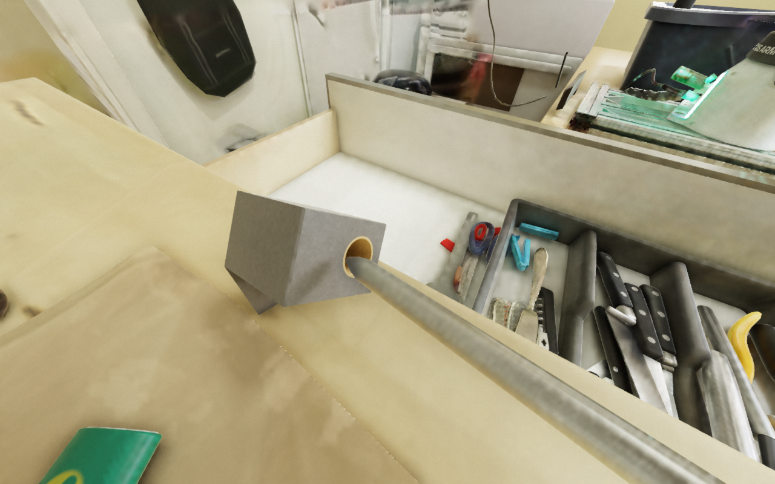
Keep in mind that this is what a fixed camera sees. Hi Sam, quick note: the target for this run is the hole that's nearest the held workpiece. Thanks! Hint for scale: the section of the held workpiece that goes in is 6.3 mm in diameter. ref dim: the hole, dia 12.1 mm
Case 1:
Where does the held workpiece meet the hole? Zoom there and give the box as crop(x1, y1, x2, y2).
crop(250, 180, 440, 370)
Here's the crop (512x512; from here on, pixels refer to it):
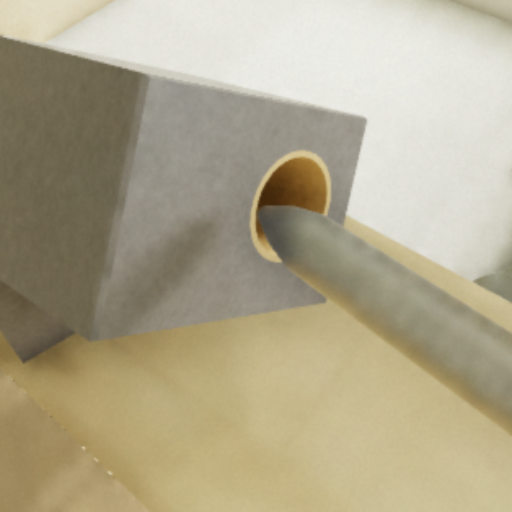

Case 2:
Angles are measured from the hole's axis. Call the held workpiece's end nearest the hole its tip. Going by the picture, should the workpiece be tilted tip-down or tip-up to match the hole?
tip-down

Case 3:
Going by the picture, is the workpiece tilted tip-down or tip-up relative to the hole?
tip-up

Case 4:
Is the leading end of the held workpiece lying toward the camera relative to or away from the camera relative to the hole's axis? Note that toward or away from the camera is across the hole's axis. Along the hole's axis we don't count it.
toward

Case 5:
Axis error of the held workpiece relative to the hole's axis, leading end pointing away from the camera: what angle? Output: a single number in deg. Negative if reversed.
4.6
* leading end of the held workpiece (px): [263, 212]
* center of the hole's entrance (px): [293, 206]
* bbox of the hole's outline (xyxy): [255, 157, 326, 256]
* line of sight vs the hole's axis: 49.9°
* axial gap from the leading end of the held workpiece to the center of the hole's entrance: 0.005 m
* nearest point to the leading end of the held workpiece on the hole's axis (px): [322, 217]
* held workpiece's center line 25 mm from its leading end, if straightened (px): [475, 295]
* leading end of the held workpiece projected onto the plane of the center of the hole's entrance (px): [233, 200]
